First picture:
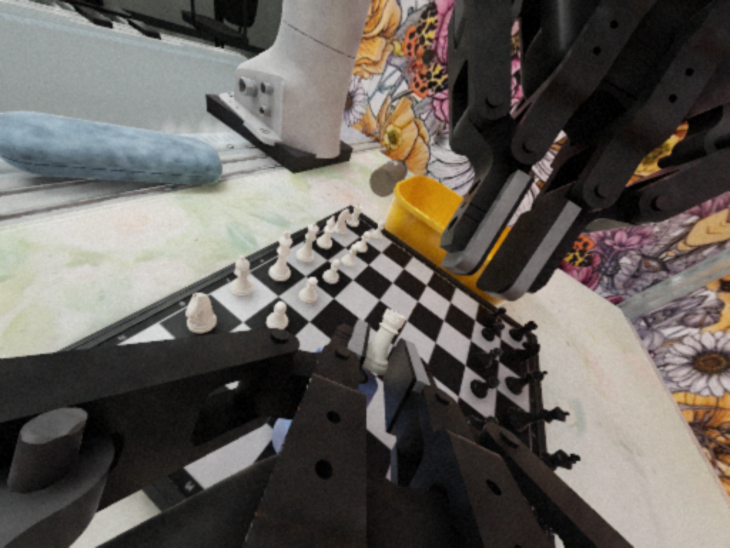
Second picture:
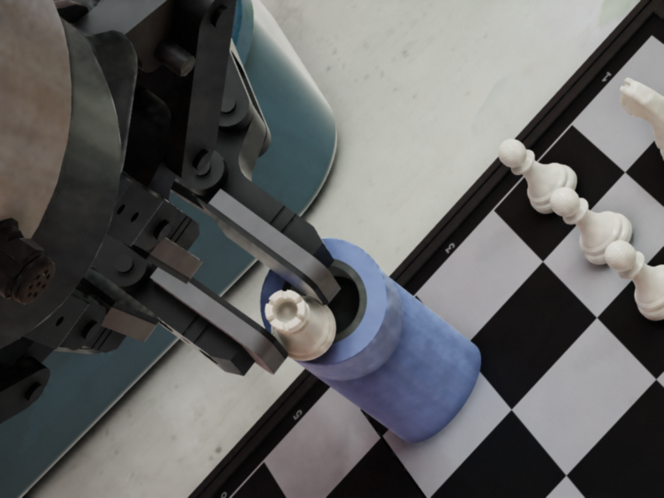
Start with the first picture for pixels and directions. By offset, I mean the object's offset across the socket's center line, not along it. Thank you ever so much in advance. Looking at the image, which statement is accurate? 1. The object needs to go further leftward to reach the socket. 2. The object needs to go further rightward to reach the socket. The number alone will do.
1
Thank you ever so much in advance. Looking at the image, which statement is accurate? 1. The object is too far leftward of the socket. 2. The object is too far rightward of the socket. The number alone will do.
2
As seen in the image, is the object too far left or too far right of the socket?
Too far right
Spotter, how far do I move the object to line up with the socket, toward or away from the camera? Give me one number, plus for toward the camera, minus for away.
+3.4 mm
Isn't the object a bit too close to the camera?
No
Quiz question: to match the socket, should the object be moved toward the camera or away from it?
Toward it
